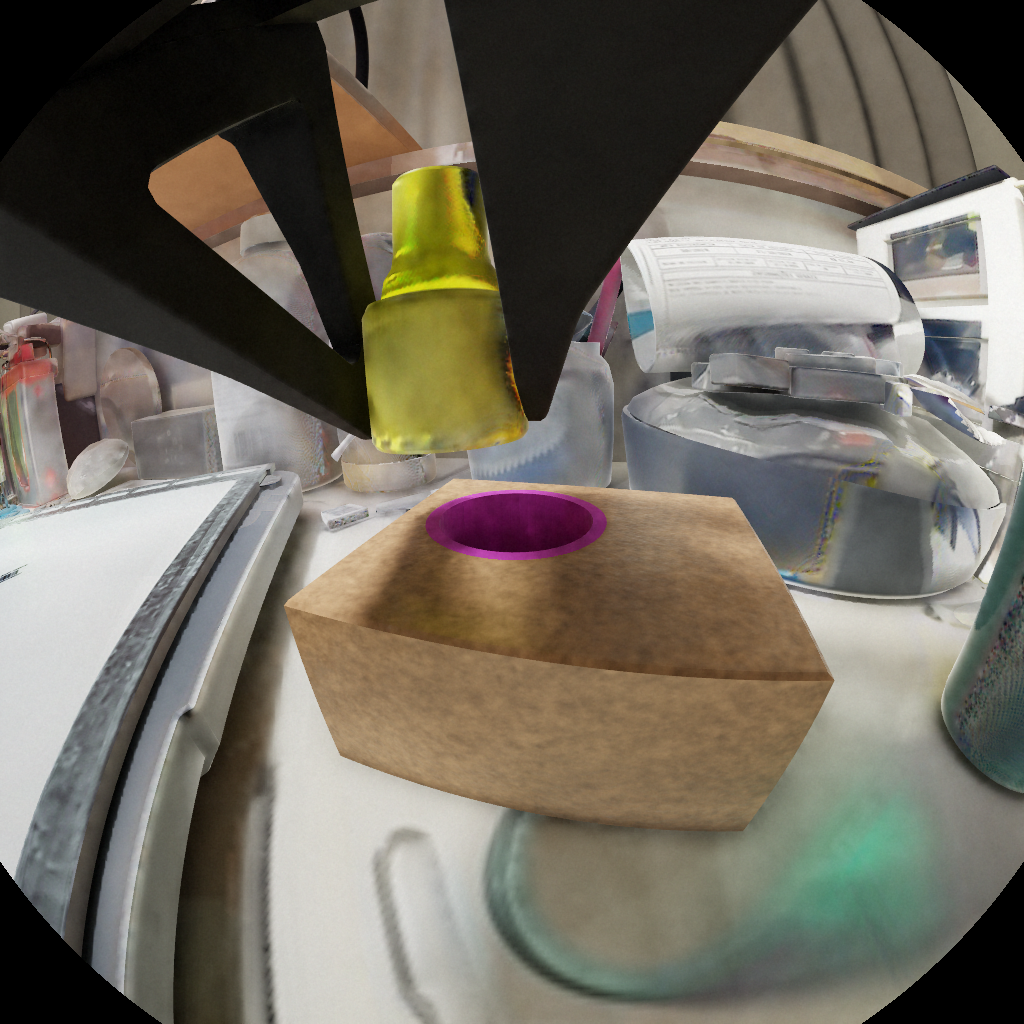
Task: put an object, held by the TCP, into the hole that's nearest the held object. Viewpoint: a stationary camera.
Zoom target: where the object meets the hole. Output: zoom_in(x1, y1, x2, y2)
zoom_in(280, 90, 790, 600)
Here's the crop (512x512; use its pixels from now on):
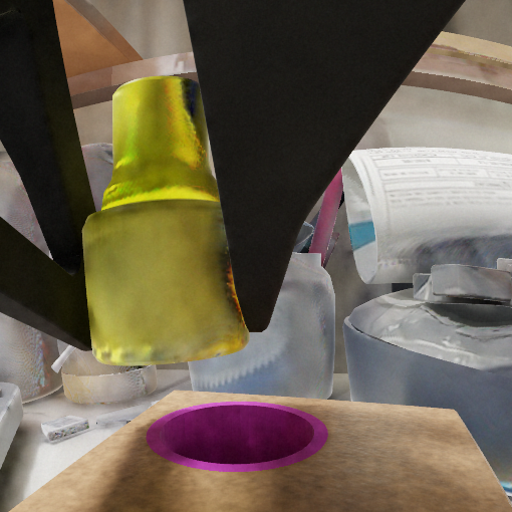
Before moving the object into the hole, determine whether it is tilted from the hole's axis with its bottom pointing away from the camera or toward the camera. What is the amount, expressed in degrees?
Toward, 1°
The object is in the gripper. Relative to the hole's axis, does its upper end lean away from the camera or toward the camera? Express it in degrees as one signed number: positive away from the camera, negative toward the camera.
+1
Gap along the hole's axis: 15.3 mm
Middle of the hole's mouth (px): [235, 429]
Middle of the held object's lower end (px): [171, 350]
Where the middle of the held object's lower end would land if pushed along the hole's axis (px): [176, 429]
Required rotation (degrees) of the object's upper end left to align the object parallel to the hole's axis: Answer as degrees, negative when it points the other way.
-1
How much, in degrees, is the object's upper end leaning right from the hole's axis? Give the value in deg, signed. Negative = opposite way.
-1
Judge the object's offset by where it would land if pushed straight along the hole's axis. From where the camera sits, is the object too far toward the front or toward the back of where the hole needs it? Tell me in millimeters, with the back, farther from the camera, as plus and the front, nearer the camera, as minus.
+1.3 mm
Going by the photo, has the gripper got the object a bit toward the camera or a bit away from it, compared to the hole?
A bit away from the camera, 1.3 mm.
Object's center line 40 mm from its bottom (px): [159, 132]
